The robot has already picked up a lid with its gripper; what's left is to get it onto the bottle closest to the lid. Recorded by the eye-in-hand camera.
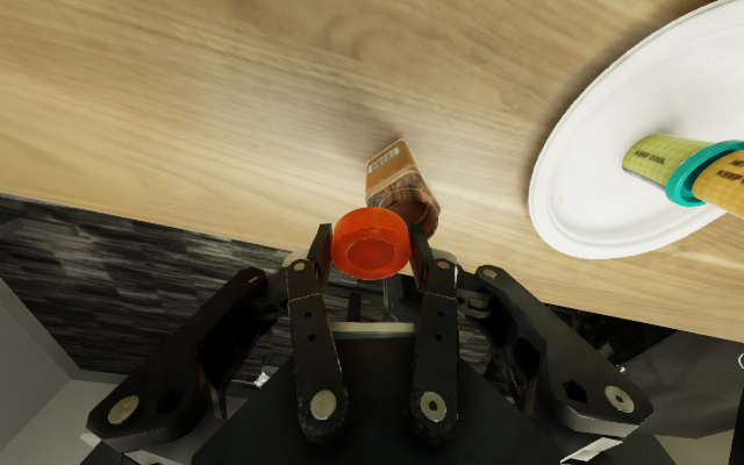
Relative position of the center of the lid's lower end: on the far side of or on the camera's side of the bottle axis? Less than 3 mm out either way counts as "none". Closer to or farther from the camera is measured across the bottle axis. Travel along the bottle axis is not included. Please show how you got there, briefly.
Leading end at [370, 236], bottle at [407, 224]
Gap along the axis ≈ 8.4 mm
Pushed straight on, it lands at [370, 228]
Its miss has a component of 0.3 px away from the camera
Scale that way ≈ 1.34 px/mm
Offset = 0.3 / 1.34 = 0.2 mm
=> none
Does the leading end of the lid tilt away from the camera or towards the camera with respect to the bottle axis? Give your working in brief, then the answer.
If it were straight, the lid would be seen about 36° from end-on
It's seen about 44° from end-on
Its rear end leans 44 - 36 = 8° away from the camera, so its leading end points towards the camera
=> towards
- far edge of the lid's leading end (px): [374, 260]
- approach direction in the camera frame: [0.00, -0.57, 0.82]
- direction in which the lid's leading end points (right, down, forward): [-0.03, -0.68, 0.73]
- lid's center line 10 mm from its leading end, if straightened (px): [370, 247]
